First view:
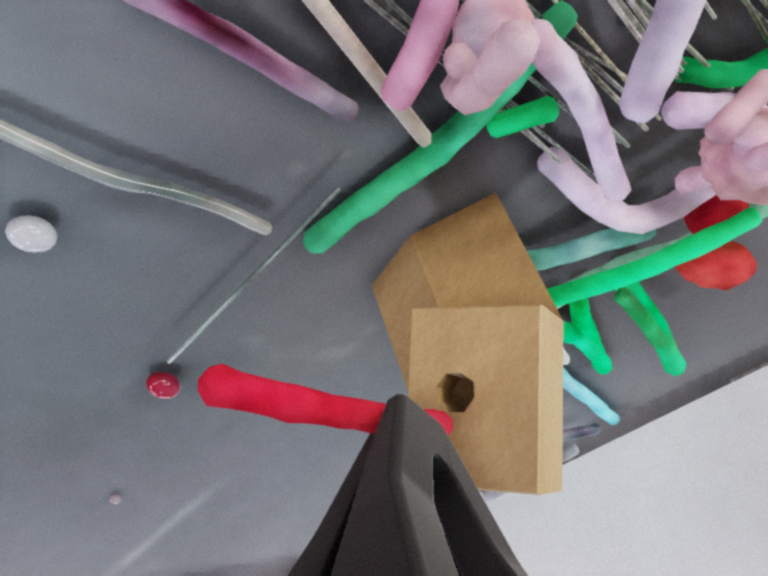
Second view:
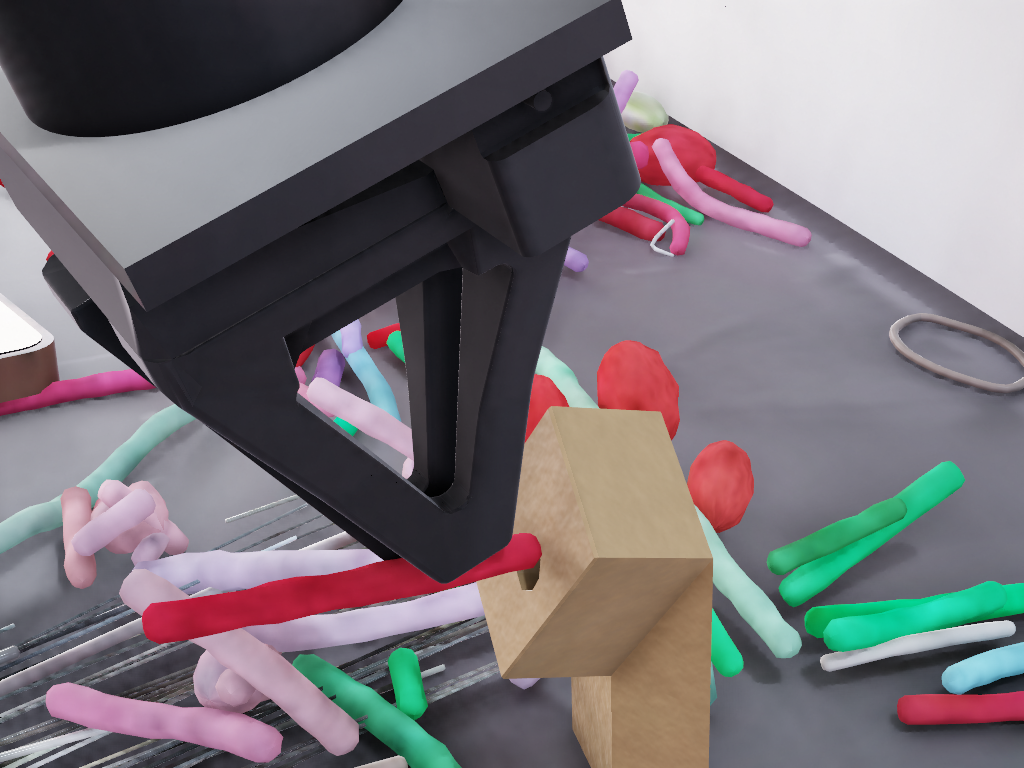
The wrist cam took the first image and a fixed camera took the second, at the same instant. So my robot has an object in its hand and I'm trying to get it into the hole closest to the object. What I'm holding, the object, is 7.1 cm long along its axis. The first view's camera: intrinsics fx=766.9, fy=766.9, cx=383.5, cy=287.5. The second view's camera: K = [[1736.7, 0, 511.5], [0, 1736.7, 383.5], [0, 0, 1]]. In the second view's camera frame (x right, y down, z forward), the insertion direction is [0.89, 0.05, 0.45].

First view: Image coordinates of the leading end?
(445, 425)

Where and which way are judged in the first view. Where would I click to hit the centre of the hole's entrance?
(455, 392)

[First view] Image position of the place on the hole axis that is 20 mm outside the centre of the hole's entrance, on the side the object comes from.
(421, 384)

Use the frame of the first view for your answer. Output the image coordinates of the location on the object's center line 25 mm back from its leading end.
(381, 414)

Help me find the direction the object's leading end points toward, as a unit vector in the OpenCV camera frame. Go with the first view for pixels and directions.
[0.57, 0.23, 0.79]

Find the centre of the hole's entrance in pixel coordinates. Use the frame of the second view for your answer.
(527, 565)

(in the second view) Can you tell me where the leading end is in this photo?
(536, 548)

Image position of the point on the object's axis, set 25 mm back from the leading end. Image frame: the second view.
(409, 573)

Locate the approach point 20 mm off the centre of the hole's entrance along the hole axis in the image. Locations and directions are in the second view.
(424, 564)

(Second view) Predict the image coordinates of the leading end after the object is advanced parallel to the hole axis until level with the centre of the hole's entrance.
(546, 548)

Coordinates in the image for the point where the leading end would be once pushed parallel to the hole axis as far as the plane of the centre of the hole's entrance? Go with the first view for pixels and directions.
(448, 425)

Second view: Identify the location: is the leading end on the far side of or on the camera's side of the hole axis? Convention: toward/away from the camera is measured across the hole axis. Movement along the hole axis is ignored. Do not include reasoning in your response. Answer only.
camera's side

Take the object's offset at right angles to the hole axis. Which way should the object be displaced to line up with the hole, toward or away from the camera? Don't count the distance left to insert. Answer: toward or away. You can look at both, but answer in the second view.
away

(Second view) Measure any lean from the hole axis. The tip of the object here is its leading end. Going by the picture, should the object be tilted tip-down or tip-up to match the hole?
tip-down

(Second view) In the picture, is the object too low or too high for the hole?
It's too high in the picture.

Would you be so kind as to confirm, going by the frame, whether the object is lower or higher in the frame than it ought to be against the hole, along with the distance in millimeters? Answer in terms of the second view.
Higher, 3.0 mm

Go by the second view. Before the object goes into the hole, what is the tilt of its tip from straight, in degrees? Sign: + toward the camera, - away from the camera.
-4°

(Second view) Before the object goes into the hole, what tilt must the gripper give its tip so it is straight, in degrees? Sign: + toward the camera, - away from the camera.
+4°

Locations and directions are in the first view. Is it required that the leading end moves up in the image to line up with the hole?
yes

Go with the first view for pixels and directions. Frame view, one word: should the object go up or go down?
up

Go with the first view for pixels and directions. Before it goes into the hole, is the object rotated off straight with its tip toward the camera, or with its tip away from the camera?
It's rotated with its tip toward the camera.
